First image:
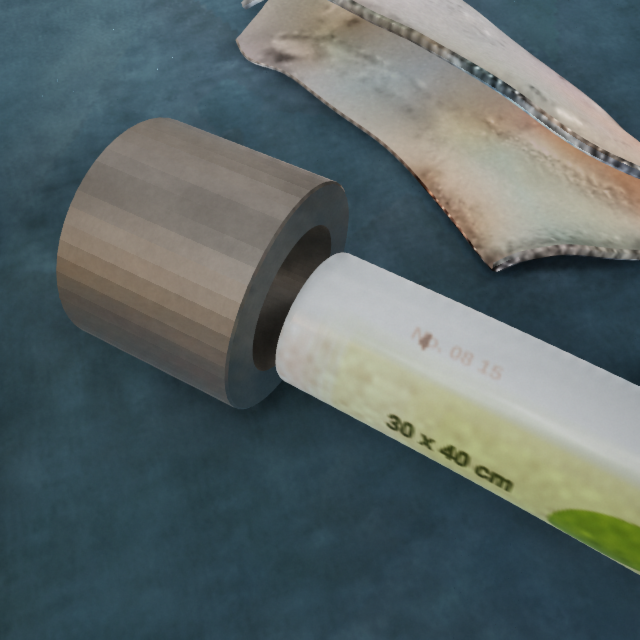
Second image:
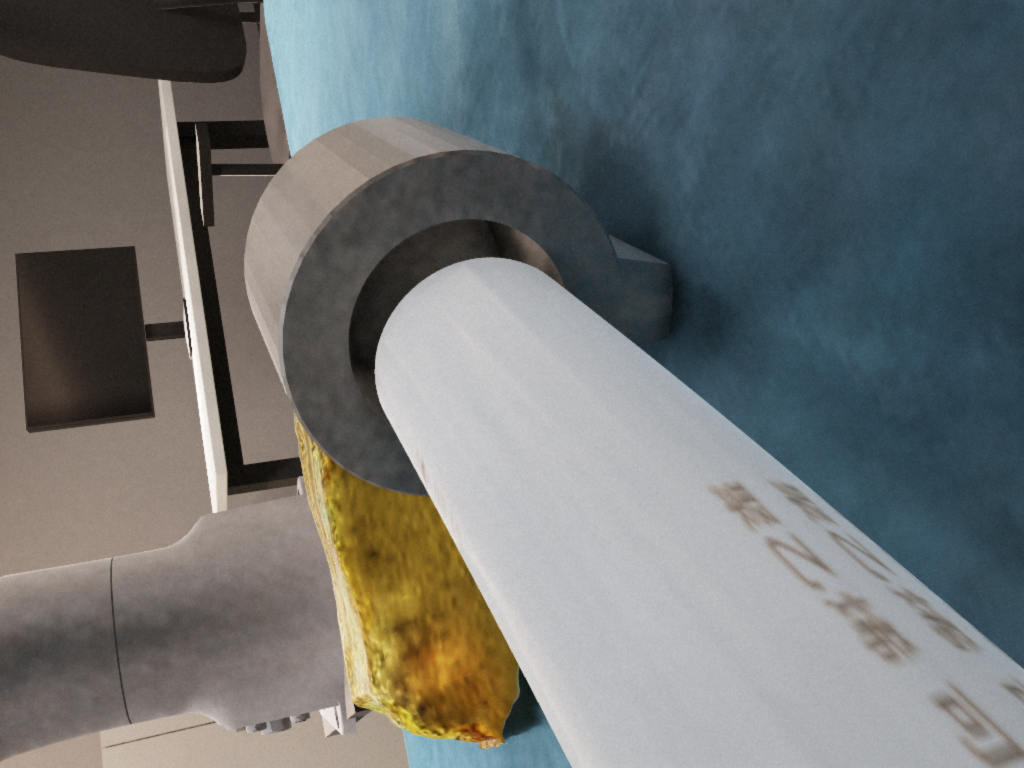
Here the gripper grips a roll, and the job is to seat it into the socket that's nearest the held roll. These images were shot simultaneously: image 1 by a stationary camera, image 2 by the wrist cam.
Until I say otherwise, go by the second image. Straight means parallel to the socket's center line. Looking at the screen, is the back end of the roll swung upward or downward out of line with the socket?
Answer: downward
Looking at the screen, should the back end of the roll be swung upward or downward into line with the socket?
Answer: upward
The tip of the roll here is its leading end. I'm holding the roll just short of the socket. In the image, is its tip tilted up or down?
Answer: Up
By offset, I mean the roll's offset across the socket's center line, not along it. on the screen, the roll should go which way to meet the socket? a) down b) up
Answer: b
